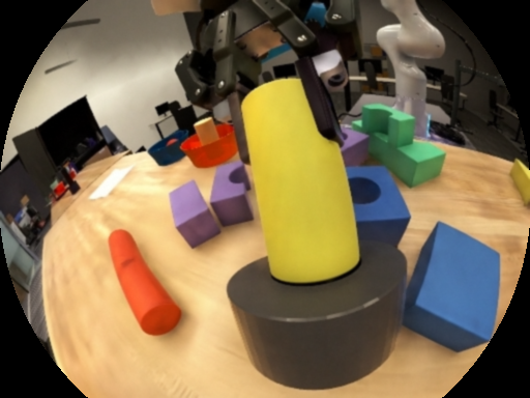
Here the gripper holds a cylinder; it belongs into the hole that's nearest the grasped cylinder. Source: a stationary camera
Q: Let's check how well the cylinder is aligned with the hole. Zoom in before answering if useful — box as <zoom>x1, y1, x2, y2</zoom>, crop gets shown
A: <zoom>190, 10, 460, 280</zoom>
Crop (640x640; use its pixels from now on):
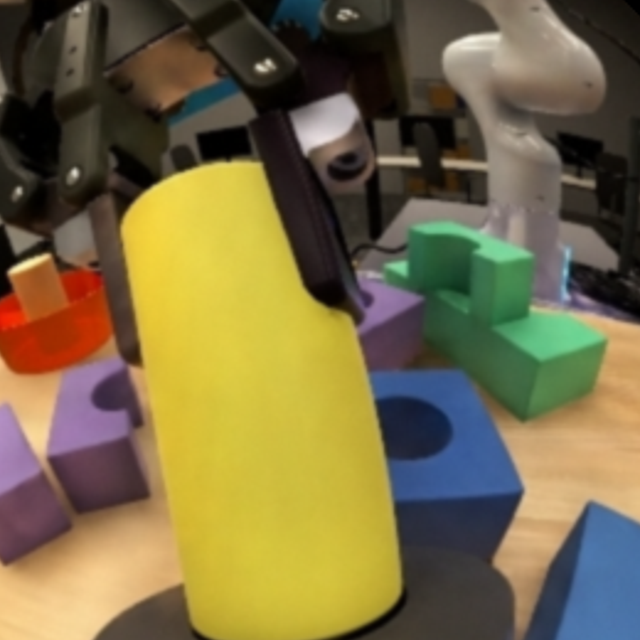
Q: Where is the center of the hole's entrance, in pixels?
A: [296, 605]
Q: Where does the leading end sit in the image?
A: [295, 603]
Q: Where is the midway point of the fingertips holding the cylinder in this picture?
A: [243, 345]
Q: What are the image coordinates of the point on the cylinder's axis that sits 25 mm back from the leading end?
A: [272, 468]
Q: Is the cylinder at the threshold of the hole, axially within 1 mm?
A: yes
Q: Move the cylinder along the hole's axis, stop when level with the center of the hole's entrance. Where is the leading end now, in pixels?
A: [296, 605]
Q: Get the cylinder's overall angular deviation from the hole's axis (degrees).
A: 0.9 deg
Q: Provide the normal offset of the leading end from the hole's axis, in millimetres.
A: 0.2 mm
